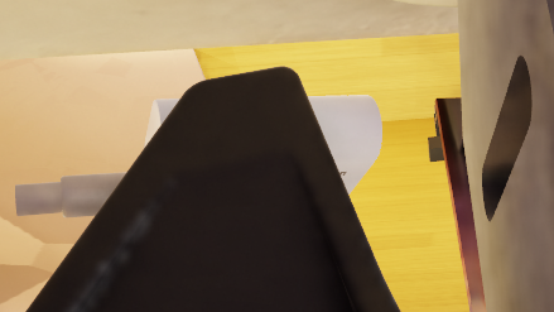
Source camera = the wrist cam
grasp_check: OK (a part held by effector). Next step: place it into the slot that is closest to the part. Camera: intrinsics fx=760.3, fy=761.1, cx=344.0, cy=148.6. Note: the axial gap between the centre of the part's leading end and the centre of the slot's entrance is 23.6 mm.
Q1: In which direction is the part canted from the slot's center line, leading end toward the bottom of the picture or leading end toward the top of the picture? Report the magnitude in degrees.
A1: 0.1 degrees down
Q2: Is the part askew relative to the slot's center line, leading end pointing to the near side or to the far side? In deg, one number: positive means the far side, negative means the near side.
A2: 21.9
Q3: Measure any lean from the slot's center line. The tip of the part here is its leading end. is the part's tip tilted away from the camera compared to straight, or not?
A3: yes
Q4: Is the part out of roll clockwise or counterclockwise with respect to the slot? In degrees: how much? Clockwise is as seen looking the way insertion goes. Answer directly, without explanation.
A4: 0.4 degrees clockwise
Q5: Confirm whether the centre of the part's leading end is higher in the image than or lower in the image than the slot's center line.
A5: Lower
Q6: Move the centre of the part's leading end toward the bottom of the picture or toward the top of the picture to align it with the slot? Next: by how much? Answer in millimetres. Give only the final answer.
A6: 2.8 mm up
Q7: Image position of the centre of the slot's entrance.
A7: [502, 149]
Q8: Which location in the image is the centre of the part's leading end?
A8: [333, 179]
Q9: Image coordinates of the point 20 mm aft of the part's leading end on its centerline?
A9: [191, 188]
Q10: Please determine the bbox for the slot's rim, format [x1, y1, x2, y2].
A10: [482, 56, 531, 219]
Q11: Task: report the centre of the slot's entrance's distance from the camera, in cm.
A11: 10.7 cm
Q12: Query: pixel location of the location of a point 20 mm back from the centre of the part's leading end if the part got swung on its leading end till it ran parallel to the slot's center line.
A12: [191, 187]
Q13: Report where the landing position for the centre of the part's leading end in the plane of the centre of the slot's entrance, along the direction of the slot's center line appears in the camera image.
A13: [501, 169]
